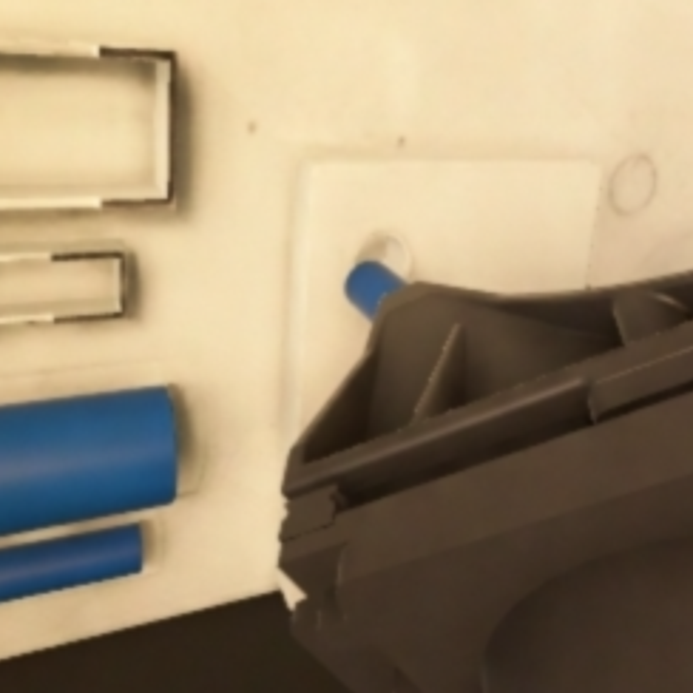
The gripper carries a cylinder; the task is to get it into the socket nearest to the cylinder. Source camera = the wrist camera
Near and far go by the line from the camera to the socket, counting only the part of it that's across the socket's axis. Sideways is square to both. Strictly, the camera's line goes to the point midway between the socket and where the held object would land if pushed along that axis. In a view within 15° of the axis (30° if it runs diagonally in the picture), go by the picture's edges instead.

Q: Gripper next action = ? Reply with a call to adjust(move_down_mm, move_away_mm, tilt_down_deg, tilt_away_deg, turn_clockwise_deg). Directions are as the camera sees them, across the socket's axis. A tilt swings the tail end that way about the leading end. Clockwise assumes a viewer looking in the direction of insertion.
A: adjust(-7.6, -0.1, 0, 1, 0)
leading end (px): [367, 284]
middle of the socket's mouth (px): [381, 262]
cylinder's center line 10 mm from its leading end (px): [380, 295]
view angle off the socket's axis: 31 degrees
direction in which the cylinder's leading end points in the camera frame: [-0.39, -0.23, 0.89]
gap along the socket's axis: 1.6 mm
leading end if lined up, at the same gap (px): [383, 264]
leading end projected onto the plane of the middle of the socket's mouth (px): [365, 282]
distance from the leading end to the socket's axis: 7.6 mm
